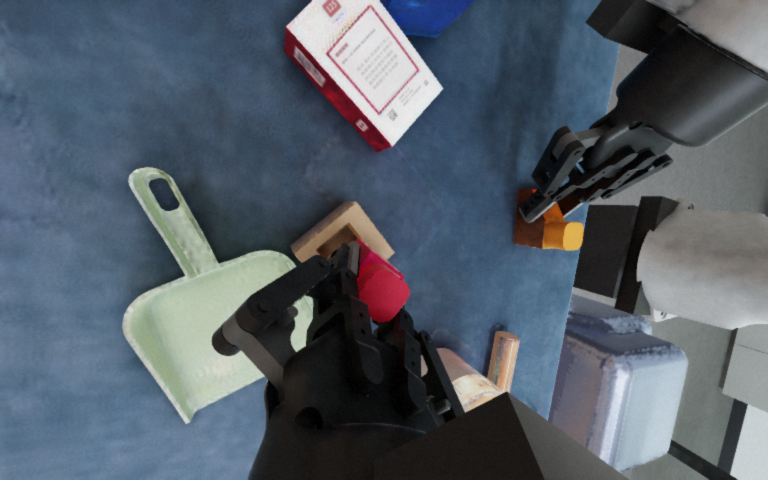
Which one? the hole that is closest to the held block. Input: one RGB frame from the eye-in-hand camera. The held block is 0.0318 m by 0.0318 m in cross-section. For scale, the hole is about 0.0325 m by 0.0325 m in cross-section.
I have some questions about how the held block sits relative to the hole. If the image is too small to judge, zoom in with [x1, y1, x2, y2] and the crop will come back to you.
[300, 190, 450, 340]
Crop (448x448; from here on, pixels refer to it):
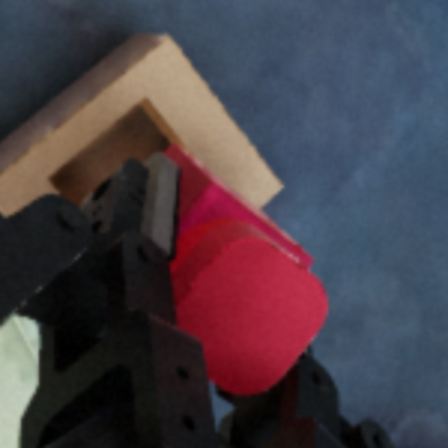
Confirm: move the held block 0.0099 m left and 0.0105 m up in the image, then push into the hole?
No. Tilt the held block's rear end 4° right and 5° up in the image, pivoting on its leading end. Roll it 13° clockwise, as seen from its rear end. Then make that move, and push it straight in.
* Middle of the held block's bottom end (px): (180, 225)
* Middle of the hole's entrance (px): (136, 184)
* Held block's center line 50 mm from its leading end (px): (236, 301)
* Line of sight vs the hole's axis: 17°
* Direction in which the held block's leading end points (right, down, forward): [-0.30, -0.23, 0.93]
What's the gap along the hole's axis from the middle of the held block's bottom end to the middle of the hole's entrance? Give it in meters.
Hard to tell from this far: roughly 0.0000 to 0.0090 m. A closer look would settle it.
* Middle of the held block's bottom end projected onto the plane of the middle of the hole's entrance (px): (174, 220)
